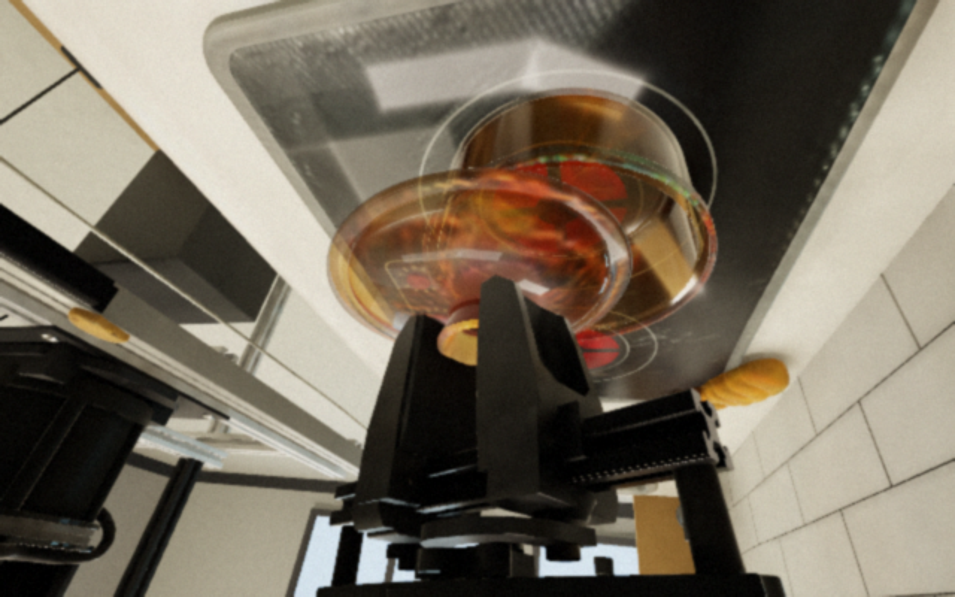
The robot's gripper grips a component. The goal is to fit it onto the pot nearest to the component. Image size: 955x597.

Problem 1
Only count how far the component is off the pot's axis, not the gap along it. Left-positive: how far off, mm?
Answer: 23.8 mm
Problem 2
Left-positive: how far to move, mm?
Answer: -23.8 mm
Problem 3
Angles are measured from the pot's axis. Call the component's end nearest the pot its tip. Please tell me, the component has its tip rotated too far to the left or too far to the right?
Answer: Too far to the left.
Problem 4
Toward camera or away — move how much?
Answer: 9.1 mm away from the camera.
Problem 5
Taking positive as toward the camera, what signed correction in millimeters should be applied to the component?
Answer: -9.1 mm
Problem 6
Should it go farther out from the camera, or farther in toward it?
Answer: Farther out from the camera, 9.1 mm.
